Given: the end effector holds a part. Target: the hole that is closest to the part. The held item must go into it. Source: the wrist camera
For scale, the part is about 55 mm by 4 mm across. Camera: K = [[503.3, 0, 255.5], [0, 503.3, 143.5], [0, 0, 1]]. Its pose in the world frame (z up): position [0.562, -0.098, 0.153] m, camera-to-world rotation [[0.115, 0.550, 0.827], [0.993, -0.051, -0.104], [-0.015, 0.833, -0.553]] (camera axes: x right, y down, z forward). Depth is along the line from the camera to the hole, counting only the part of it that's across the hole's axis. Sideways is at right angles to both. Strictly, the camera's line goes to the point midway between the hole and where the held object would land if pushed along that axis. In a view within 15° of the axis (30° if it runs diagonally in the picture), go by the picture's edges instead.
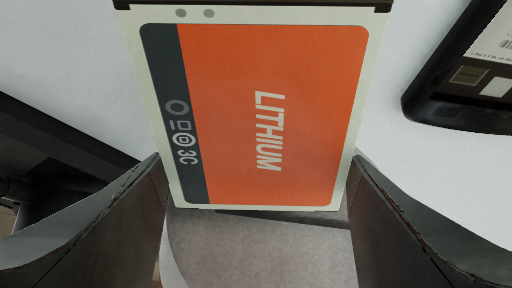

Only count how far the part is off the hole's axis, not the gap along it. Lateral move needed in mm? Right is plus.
12.6 mm

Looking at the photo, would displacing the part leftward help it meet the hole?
No

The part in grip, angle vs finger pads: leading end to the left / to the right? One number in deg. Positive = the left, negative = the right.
0

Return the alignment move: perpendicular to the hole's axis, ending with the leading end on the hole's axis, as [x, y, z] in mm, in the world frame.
[4.7, 13.7, -0.7]

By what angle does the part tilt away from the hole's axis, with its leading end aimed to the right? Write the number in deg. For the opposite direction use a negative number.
12

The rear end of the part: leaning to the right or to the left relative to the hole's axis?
Left

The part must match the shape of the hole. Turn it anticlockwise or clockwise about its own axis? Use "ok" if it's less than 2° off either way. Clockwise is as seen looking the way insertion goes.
ok

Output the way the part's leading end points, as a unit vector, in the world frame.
[0.99, -0.10, 0.02]

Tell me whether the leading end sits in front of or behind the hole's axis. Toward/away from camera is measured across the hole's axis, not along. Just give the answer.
In front

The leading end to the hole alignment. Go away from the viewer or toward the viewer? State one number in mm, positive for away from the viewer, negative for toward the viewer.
7.1
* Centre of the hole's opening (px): (292, 216)
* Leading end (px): (256, 204)
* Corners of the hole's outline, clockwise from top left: (215, 200), (365, 220), (366, 232), (214, 212)
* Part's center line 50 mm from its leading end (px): (254, 112)
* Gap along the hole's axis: 7.3 mm
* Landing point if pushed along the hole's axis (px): (252, 213)
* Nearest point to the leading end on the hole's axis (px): (297, 207)
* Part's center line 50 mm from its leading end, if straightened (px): (298, 119)
